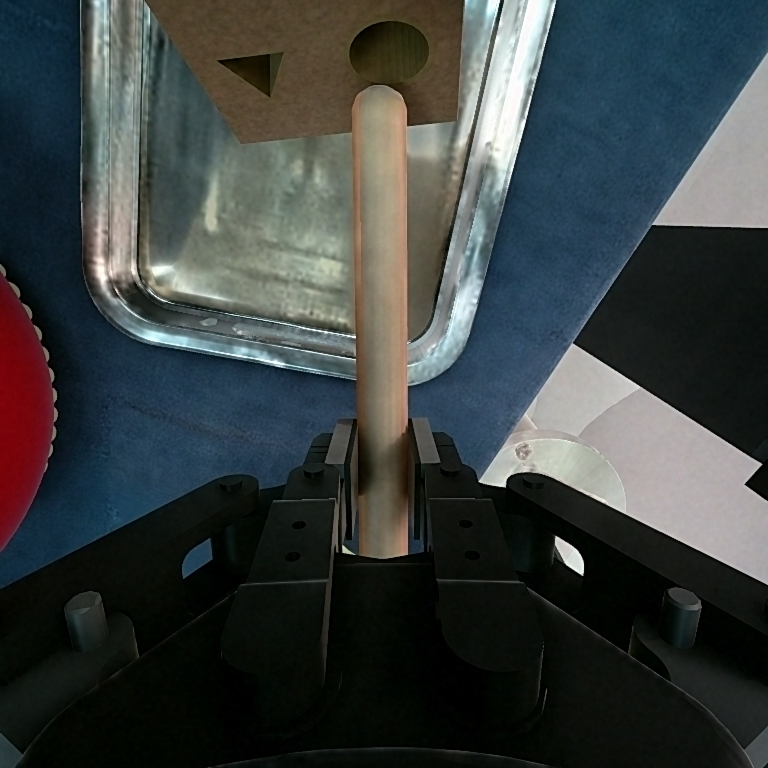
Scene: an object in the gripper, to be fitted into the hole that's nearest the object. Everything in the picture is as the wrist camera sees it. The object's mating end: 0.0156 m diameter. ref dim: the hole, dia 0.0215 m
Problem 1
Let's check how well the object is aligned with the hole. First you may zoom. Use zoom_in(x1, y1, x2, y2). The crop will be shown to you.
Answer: zoom_in(250, 0, 580, 330)
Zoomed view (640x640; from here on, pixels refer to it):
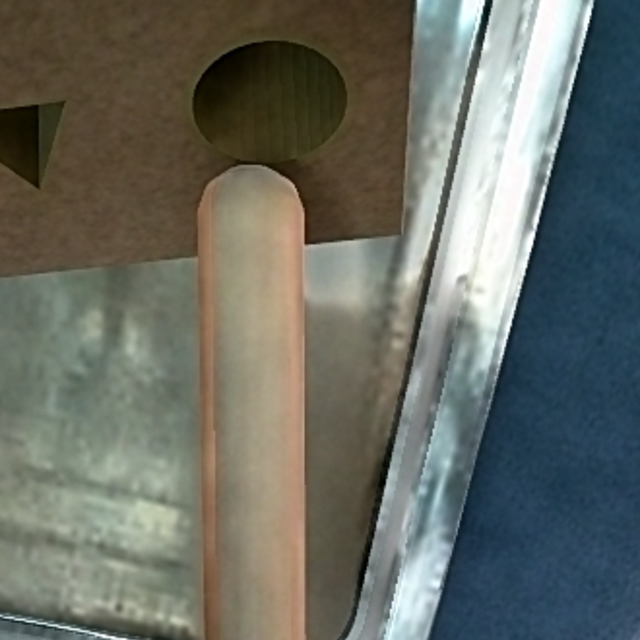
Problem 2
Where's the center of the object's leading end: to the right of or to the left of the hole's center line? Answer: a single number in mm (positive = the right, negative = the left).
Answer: -3.2
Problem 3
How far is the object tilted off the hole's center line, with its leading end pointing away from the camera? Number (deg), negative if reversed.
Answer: -14
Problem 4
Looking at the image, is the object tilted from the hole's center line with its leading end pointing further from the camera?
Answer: no
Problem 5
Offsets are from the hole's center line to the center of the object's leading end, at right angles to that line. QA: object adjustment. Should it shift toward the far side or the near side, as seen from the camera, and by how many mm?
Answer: Near side, 7.2 mm
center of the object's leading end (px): [250, 177]
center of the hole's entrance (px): [269, 106]
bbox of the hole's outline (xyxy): [192, 40, 346, 162]
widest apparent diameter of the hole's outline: 155 px
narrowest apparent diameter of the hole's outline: 121 px
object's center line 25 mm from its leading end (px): [252, 355]
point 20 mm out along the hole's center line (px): [275, 240]
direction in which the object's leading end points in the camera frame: [-0.01, -0.99, -0.13]
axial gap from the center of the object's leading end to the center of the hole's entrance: 4.9 mm
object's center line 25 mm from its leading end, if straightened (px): [256, 338]
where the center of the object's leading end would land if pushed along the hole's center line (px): [248, 146]
